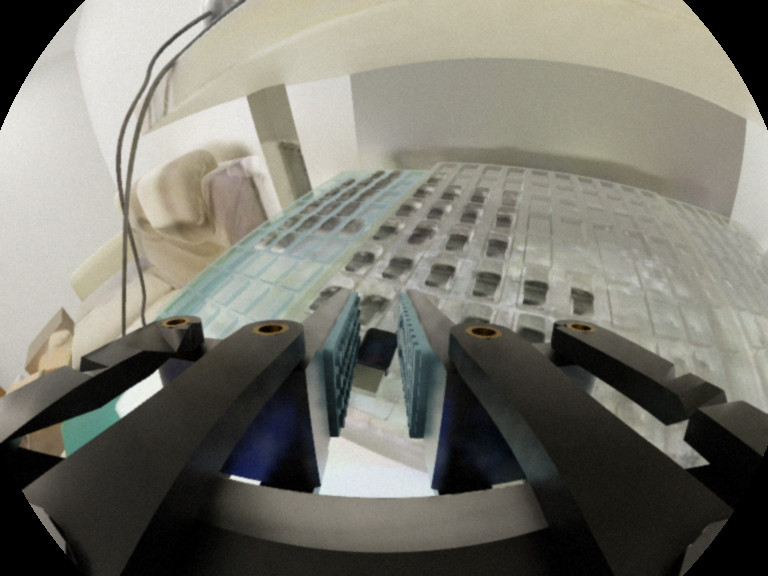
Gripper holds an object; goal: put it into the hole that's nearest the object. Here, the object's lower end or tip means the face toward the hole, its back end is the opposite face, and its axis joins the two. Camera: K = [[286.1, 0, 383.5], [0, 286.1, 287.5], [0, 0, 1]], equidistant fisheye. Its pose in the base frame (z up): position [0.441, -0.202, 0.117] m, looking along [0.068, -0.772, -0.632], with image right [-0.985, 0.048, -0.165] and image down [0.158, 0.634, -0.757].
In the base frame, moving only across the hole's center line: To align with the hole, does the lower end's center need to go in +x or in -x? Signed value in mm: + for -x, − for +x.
2.7

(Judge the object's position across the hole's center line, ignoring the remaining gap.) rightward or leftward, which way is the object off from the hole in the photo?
leftward

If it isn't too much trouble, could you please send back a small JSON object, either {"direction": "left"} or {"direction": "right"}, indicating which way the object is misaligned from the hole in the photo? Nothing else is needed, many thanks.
{"direction": "left"}
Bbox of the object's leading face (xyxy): [348, 337, 398, 400]
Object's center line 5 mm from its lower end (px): [373, 359]

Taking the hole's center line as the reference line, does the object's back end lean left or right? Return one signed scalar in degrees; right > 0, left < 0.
9

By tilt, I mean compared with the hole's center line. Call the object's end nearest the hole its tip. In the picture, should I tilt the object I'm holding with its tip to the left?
No

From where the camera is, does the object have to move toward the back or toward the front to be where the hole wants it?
front

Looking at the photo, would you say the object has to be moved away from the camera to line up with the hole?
No

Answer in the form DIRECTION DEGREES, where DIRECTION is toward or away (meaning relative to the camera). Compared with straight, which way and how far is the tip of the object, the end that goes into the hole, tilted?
away 4

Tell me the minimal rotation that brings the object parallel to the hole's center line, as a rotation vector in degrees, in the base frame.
[2, 10, 0]

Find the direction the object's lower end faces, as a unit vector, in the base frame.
[0.17, -0.03, -0.99]

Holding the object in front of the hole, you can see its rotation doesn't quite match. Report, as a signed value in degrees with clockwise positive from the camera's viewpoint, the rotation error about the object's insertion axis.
-9 degrees

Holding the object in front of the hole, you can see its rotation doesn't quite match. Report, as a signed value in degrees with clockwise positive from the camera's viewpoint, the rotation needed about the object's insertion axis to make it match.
+9 degrees
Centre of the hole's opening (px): [383, 378]

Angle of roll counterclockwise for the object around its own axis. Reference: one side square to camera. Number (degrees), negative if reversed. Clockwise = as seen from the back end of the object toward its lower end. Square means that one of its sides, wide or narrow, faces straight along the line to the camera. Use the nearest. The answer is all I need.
-21
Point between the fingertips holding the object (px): [379, 320]
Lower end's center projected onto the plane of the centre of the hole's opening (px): [377, 375]
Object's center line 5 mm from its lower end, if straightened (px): [371, 358]
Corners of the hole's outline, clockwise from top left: [381, 342], [421, 353], [385, 420], [343, 403]

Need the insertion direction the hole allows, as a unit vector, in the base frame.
[0.00, 0.00, -1.00]

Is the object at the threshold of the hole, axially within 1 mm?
No

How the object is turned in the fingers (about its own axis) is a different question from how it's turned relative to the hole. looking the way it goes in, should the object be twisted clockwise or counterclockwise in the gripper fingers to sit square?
counterclockwise
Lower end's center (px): [373, 366]
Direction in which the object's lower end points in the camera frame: [-0.01, 0.75, 0.66]
